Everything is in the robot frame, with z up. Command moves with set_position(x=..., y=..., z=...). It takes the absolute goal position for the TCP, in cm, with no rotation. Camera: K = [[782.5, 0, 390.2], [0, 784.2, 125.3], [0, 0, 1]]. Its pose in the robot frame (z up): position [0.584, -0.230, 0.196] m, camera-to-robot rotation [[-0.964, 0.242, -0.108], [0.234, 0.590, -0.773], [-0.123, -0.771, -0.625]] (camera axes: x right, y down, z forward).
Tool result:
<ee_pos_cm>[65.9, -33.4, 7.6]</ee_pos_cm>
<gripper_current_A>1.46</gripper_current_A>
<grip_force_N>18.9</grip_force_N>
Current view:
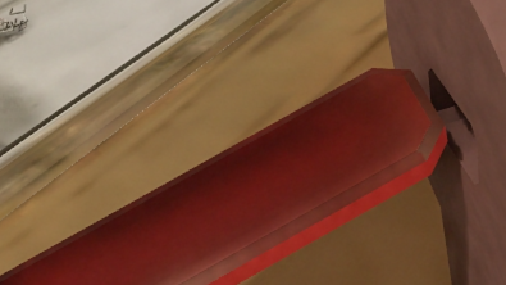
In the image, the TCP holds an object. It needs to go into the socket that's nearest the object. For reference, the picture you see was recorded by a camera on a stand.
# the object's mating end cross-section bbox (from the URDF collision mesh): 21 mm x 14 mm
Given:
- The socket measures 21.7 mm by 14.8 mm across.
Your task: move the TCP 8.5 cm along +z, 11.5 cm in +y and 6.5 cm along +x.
set_position(x=72.4, y=-21.9, z=16.1)
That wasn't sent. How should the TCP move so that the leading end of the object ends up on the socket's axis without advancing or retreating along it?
set_position(x=65.8, y=-32.9, z=7.4)
